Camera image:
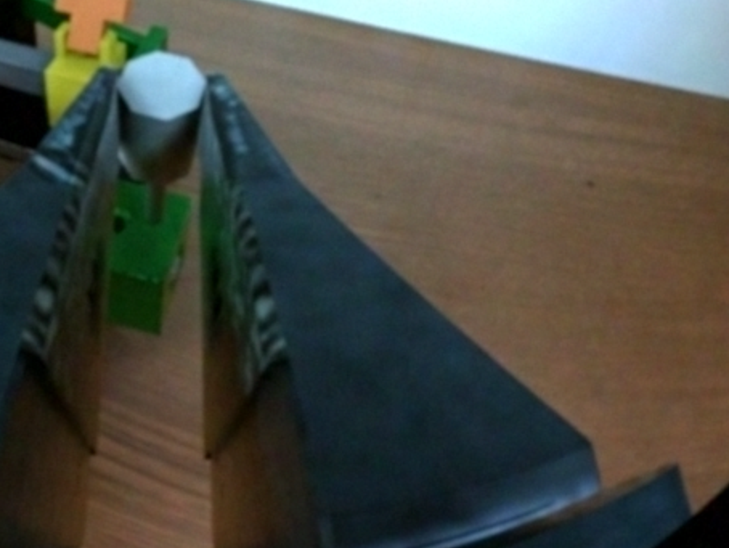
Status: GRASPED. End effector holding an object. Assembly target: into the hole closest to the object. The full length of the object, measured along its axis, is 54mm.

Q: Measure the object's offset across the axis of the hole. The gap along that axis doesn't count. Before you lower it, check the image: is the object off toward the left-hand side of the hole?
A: No
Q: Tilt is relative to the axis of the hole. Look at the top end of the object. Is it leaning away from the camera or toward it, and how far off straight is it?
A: Toward the camera, 12 degrees
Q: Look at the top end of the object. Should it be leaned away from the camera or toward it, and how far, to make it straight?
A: Away from the camera, 12 degrees
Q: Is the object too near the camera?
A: Yes
